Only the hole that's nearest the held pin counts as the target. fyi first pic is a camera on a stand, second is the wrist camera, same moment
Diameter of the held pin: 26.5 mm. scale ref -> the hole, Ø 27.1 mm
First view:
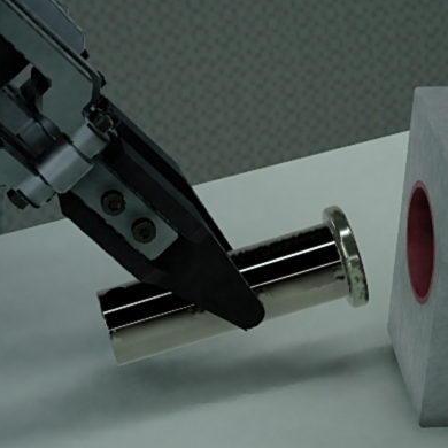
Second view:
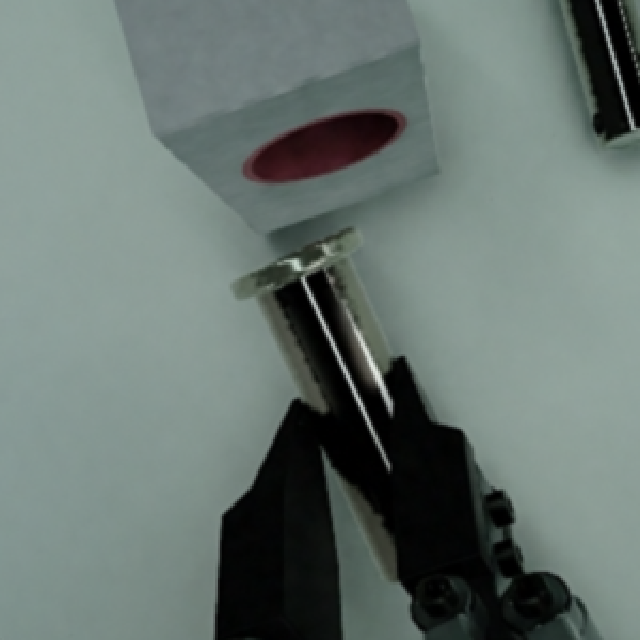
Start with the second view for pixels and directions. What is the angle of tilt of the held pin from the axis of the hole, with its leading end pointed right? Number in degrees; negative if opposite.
-7.2
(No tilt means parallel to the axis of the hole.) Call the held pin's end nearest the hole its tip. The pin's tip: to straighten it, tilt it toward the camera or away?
Away, by 14.0°.
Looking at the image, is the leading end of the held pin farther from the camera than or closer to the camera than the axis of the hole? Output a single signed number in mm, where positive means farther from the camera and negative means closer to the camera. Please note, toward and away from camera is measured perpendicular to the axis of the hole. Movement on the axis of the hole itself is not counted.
12.1
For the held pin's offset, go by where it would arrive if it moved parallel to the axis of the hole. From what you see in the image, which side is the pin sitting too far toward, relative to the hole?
The left
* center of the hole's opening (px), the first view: [420, 242]
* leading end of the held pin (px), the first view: [353, 254]
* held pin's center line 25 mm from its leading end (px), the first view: [258, 282]
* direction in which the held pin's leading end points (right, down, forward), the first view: [0.96, -0.29, 0.06]
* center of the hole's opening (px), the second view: [324, 148]
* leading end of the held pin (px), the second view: [291, 253]
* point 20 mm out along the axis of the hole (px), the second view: [357, 254]
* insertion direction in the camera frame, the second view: [-0.28, -0.95, 0.11]
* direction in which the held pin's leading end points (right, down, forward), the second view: [-0.41, -0.90, -0.12]
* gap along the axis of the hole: 13.5 mm
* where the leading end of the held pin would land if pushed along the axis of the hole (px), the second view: [271, 186]
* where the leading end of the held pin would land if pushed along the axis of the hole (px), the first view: [405, 253]
